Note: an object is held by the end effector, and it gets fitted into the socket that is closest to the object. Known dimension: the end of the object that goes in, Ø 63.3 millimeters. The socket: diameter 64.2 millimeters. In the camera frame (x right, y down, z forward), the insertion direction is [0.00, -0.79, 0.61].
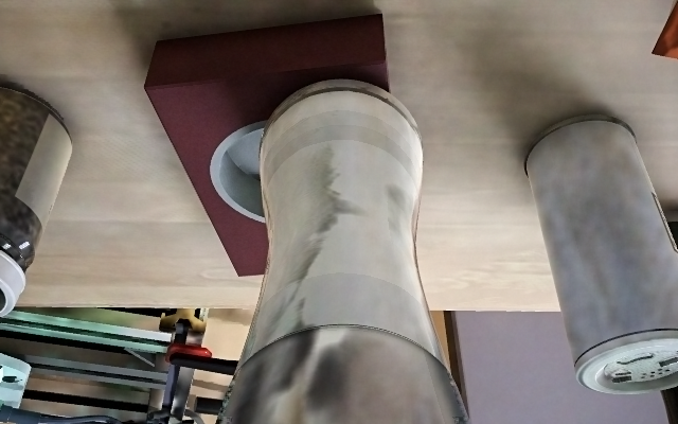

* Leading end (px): (341, 158)
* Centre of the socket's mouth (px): (293, 178)
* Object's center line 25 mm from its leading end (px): (341, 187)
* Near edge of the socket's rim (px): (293, 124)
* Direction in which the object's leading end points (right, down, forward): [0.00, -0.48, 0.87]
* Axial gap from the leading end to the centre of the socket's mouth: 13.3 mm
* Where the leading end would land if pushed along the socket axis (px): (341, 133)
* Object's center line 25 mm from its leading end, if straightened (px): (341, 209)
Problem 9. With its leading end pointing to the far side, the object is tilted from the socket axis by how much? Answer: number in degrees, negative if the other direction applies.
23
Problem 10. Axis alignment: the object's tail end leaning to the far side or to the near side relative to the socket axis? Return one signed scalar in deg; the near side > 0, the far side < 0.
23
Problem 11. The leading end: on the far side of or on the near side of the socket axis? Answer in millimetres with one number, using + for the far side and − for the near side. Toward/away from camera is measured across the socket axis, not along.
-28.1
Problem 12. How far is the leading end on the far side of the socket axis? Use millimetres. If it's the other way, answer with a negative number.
-28.1
